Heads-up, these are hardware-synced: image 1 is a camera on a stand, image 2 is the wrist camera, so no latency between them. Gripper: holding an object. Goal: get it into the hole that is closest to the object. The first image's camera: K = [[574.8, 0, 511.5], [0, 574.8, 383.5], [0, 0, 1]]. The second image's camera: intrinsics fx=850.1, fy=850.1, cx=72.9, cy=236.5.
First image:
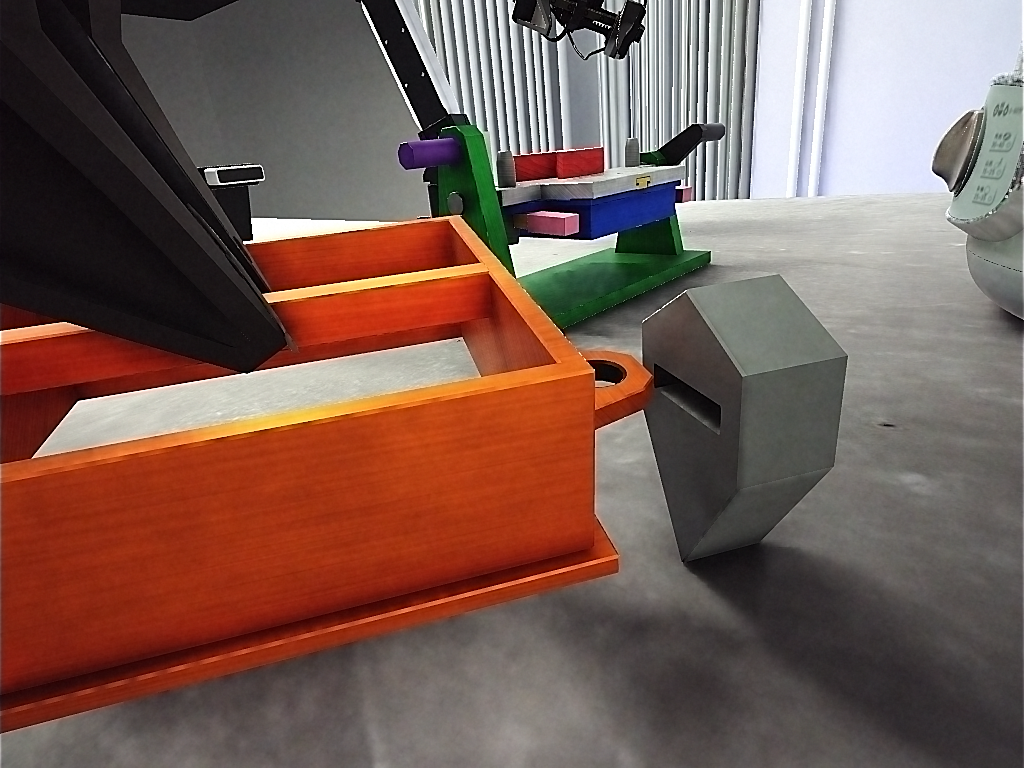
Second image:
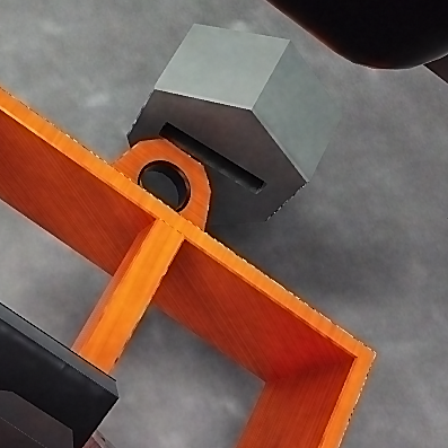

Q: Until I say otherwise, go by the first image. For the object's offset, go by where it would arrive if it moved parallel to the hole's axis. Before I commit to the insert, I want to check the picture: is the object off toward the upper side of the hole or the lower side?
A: It's off toward the upper side in the picture.
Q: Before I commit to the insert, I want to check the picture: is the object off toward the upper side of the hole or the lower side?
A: It's off toward the upper side in the picture.
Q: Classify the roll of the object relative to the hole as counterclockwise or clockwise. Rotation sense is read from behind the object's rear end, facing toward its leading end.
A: Clockwise
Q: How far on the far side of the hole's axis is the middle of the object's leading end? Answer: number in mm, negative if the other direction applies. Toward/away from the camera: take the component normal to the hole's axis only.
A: 5
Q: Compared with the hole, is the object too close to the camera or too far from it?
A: Too far
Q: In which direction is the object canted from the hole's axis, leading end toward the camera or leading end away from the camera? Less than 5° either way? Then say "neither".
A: neither
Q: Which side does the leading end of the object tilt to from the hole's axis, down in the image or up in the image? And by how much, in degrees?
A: 0.0°
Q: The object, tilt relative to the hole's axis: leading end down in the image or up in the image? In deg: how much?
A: 0.0°
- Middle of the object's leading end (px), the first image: (642, 375)
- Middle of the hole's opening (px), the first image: (683, 395)
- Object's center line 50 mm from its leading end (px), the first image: (442, 413)
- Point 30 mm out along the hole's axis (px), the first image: (565, 419)
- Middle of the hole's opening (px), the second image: (212, 158)
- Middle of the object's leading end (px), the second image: (180, 156)
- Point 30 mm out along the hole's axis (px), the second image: (161, 247)
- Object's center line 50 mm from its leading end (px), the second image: (86, 315)
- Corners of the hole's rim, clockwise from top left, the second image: (166, 121), (267, 183), (256, 195), (158, 134)
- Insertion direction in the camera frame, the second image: [0.48, -0.77, 0.42]
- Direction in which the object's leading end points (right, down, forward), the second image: [0.48, -0.77, 0.42]
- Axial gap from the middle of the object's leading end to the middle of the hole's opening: 7 mm
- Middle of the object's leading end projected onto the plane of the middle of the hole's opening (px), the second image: (192, 135)
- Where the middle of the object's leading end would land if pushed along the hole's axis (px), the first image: (668, 370)
